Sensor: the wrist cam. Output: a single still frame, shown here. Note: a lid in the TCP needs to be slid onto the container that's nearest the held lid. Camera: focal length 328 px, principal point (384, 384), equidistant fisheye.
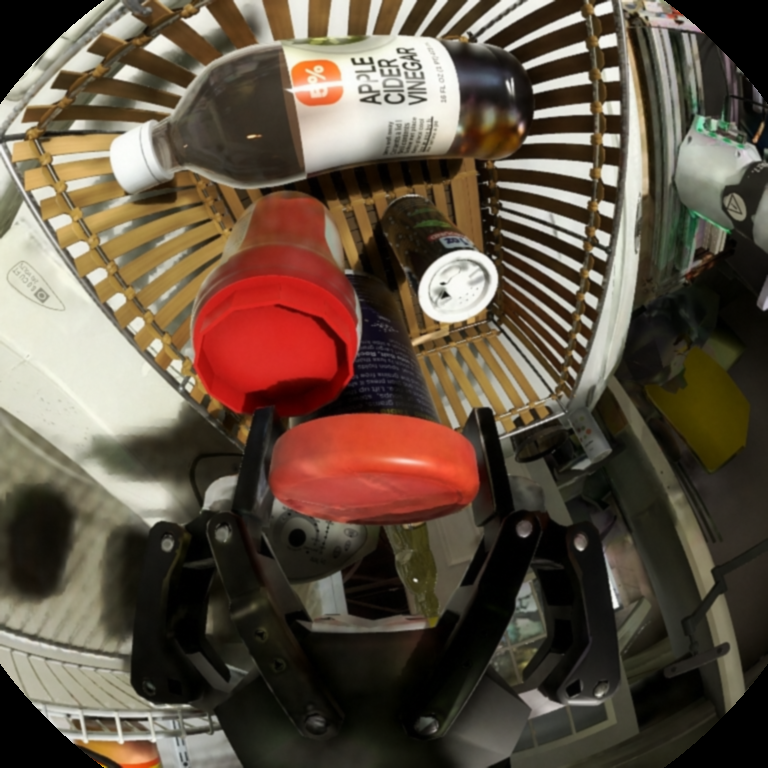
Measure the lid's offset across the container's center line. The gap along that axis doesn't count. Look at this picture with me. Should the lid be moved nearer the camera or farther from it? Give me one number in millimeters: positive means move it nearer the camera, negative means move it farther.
+12.2 mm
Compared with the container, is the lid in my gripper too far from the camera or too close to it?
It's too far from the camera.
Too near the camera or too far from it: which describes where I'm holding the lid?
Too far from it.
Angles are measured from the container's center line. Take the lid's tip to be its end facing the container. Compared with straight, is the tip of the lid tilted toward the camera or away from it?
The tip is tilted 5° toward the camera.
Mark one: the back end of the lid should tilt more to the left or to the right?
right
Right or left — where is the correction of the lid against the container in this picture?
Left
